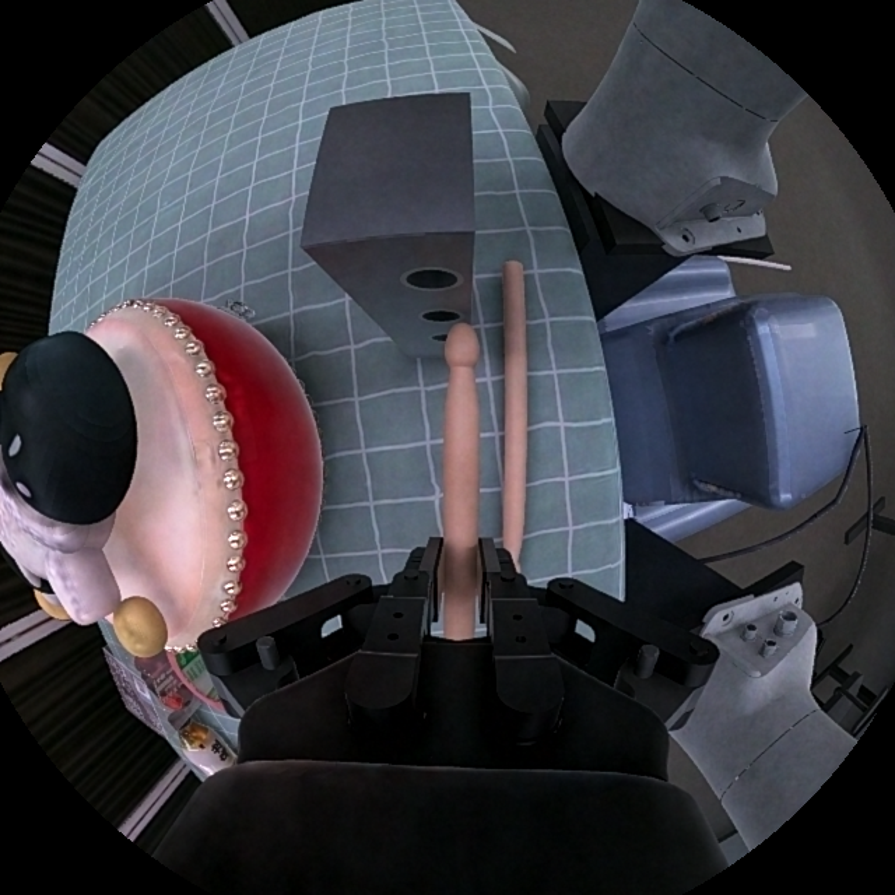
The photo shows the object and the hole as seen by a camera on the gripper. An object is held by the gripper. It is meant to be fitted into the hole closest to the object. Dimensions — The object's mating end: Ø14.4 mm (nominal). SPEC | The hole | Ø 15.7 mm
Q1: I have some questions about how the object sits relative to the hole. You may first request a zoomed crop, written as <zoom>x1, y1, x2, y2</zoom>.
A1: <zoom>360, 270, 530, 440</zoom>
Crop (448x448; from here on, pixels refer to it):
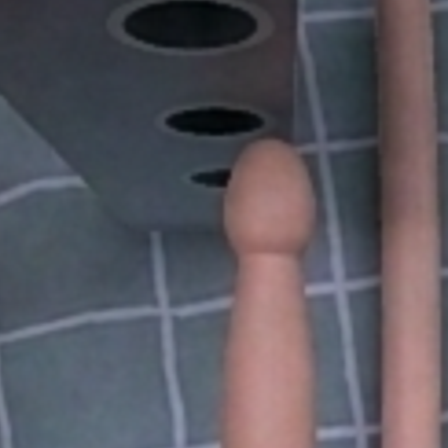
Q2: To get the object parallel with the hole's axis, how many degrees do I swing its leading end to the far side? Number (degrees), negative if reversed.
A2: +2.1
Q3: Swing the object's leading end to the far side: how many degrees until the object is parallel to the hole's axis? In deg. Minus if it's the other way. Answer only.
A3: +2.1
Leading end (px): (269, 140)
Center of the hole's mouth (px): (214, 122)
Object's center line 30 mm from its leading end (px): (269, 330)
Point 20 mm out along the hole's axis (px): (213, 244)
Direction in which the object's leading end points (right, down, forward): [0.00, -0.99, -0.12]
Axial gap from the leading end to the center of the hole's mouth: 3.6 mm
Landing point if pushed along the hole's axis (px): (269, 118)
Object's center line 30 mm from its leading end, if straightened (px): (269, 330)
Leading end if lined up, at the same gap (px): (214, 143)
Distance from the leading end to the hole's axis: 8.9 mm
